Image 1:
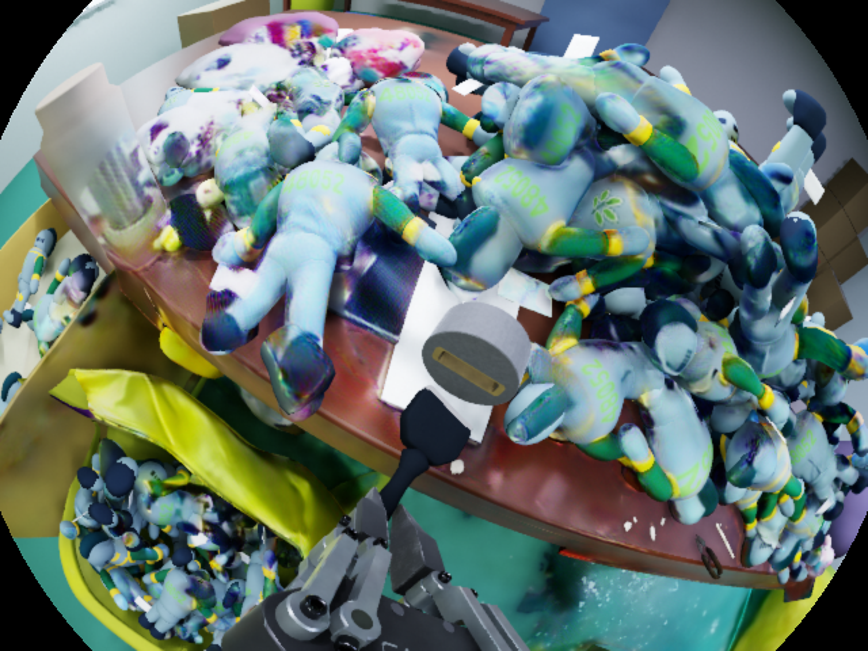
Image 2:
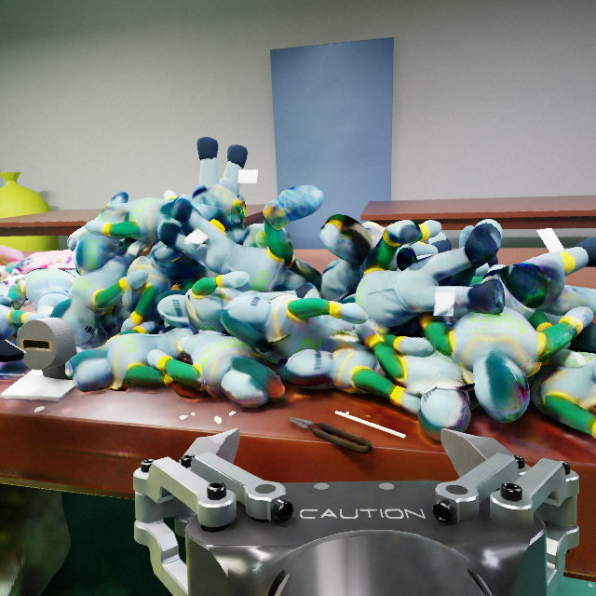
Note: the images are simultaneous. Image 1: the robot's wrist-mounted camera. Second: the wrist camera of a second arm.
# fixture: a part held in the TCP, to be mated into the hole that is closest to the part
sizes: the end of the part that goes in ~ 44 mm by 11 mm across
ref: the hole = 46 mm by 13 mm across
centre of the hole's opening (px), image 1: (468, 372)
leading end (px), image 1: (449, 407)
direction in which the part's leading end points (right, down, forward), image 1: [0.50, -0.59, 0.64]
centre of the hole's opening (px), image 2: (36, 345)
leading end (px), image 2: (15, 348)
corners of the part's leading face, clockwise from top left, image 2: (5, 339), (27, 352), (25, 358), (4, 345)
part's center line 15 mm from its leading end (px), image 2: (4, 350)
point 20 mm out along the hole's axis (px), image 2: (23, 347)
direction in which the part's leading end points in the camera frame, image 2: [0.34, -0.06, 0.94]
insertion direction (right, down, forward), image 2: [0.28, -0.05, 0.96]
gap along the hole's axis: 32.1 mm
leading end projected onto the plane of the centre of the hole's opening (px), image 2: (36, 345)
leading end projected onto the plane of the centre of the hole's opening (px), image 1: (468, 372)
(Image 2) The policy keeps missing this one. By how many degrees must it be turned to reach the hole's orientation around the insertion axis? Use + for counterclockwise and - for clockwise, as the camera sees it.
20.6°
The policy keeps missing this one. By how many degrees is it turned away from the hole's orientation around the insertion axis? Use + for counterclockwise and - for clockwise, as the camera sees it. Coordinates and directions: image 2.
-20.6°
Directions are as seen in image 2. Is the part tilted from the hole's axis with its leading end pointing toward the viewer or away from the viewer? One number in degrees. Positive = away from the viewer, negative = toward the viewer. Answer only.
-4.0
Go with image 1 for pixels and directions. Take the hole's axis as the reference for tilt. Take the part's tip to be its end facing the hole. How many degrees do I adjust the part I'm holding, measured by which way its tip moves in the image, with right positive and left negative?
-4.0°
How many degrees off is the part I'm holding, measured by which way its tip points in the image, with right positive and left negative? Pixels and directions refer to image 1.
4.0°
